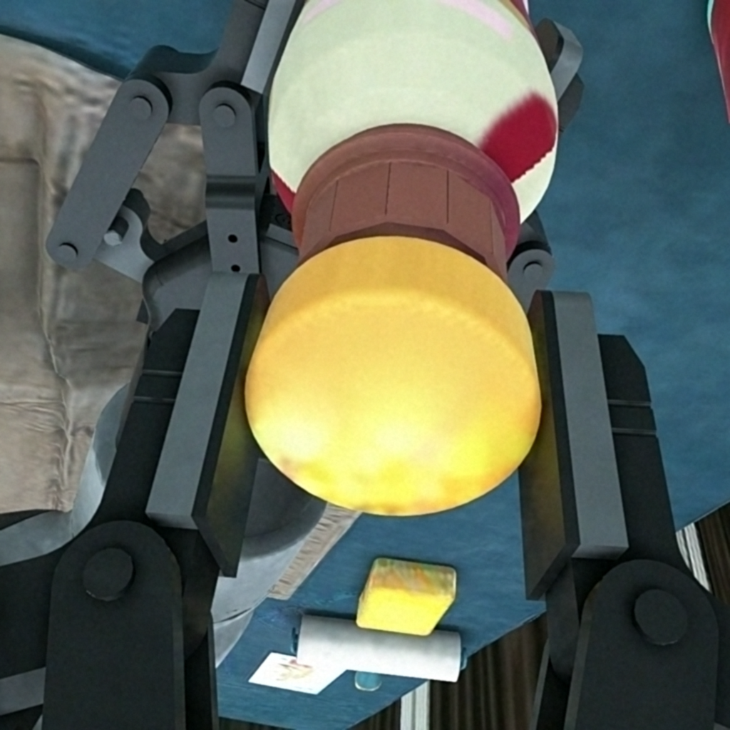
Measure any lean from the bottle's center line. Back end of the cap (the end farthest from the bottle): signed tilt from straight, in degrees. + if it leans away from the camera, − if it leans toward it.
-13°
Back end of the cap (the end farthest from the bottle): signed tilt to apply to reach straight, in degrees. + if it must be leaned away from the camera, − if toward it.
13°
